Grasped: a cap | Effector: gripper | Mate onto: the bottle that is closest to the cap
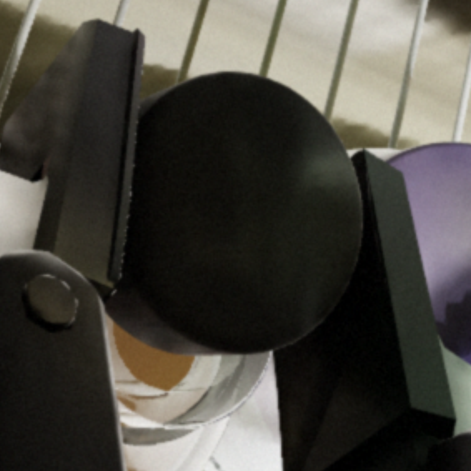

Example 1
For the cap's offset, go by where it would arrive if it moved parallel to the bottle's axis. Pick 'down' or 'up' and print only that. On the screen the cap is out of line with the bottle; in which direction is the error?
up
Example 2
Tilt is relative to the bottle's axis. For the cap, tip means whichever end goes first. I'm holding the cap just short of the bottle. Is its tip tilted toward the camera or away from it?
Toward the camera.
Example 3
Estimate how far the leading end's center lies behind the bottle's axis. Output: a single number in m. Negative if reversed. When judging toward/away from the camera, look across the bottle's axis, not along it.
-0.001
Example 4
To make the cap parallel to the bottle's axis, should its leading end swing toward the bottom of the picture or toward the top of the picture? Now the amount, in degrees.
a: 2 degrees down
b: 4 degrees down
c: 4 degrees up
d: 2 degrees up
a
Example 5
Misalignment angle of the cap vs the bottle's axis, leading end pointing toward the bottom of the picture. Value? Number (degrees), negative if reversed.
-2
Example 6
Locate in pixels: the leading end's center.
(195,220)
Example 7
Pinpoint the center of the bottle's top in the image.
(189,323)
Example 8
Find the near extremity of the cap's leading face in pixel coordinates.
(71,242)
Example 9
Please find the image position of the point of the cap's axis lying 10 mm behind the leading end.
(238,210)
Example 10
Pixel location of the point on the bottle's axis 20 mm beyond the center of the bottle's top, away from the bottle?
(264,315)
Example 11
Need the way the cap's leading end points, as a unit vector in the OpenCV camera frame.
[-0.50, 0.19, 0.85]
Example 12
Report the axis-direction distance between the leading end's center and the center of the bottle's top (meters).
0.010 m
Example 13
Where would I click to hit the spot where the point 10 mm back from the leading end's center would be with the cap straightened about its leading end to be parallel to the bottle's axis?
(233,208)
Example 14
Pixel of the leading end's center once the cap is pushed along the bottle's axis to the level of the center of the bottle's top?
(163,229)
